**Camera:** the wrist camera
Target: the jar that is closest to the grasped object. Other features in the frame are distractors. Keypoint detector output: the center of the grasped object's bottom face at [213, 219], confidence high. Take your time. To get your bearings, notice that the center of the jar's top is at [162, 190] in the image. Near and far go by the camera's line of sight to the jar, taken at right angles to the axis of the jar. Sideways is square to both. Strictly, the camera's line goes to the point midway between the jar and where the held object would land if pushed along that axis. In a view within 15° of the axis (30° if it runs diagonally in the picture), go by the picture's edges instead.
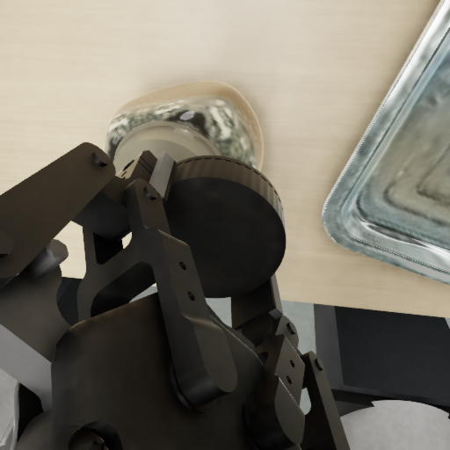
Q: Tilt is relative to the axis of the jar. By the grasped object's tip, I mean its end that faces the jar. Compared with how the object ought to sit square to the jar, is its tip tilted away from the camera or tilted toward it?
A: Away from the camera
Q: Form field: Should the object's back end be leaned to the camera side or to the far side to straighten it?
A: The back end should be leaned 2° to the far side.
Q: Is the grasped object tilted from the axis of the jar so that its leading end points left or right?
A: Left
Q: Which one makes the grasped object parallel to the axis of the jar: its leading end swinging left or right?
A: Right
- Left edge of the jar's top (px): [110, 167]
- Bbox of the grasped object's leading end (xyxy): [144, 155, 283, 271]
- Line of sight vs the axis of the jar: 35°
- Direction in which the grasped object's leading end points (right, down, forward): [0.06, -0.57, 0.82]
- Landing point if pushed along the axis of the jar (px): [220, 198]
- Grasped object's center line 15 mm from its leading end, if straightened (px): [207, 238]
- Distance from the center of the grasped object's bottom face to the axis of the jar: 29 mm
